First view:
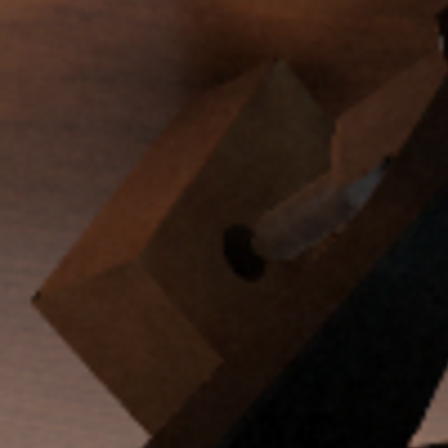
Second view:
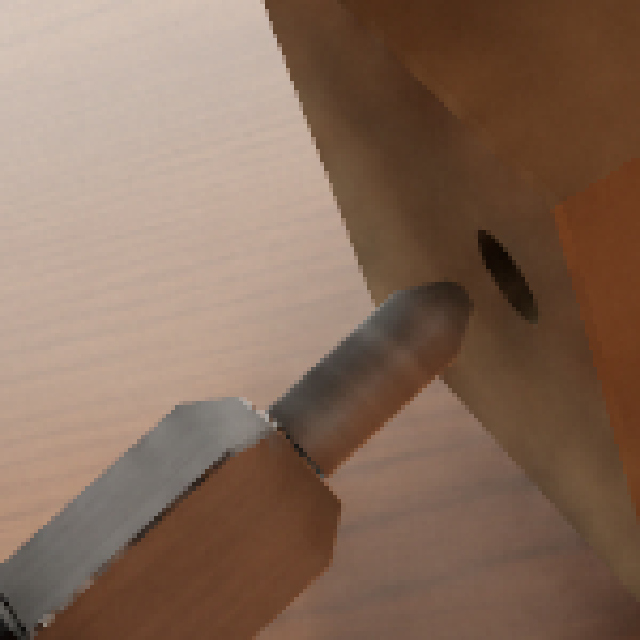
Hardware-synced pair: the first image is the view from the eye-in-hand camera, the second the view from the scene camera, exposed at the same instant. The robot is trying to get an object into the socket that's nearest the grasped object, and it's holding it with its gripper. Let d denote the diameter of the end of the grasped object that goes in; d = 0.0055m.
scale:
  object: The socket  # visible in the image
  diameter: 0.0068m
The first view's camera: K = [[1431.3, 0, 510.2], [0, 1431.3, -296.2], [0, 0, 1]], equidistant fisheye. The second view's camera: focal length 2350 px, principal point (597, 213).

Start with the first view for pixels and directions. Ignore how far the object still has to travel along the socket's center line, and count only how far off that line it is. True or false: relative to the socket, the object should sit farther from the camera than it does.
True
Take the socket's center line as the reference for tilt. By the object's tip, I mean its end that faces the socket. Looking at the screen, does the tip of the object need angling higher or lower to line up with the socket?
Higher
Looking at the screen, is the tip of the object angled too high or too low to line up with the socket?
Too low
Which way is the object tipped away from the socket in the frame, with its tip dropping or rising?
dropping
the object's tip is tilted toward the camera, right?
yes
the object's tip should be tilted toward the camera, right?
no
